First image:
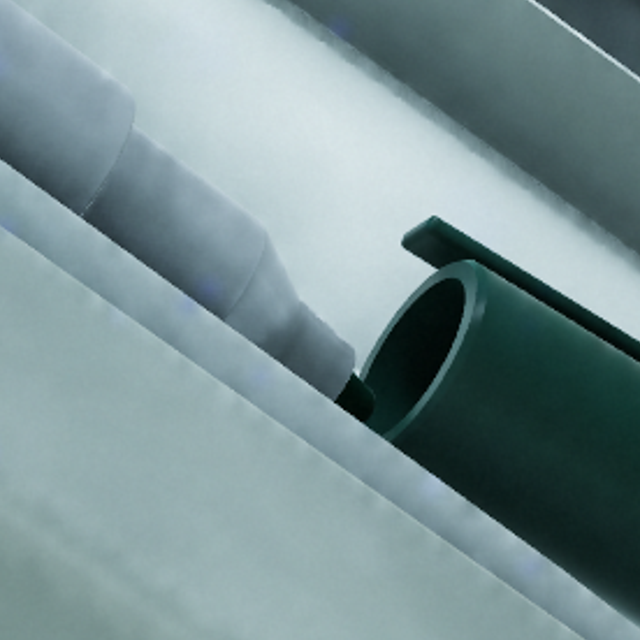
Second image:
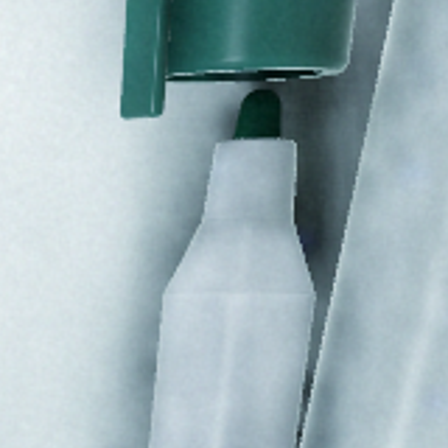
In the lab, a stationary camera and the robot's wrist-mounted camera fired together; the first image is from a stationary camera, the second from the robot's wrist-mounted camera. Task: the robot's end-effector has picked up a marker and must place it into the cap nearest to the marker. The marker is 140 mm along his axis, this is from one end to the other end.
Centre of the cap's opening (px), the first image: (410, 358)
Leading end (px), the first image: (368, 415)
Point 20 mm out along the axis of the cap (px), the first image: (192, 226)
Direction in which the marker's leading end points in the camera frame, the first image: [0.74, 0.55, 0.38]
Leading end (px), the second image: (262, 89)
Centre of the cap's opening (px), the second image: (239, 76)
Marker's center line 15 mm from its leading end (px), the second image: (240, 282)
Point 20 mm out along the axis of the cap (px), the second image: (214, 338)
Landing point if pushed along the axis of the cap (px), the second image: (263, 78)
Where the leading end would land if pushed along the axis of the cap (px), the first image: (376, 420)
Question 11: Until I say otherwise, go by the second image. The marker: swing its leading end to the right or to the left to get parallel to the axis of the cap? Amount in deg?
1.0° left
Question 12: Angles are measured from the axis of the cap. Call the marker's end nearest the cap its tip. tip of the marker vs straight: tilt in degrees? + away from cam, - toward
+5.2°
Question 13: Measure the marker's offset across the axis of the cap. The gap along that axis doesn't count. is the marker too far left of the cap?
no
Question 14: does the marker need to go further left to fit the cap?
yes
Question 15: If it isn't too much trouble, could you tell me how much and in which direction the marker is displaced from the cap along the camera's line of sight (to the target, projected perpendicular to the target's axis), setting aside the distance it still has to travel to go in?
5 mm away from the camera
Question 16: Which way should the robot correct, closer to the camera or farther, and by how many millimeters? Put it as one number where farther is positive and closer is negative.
-5 mm
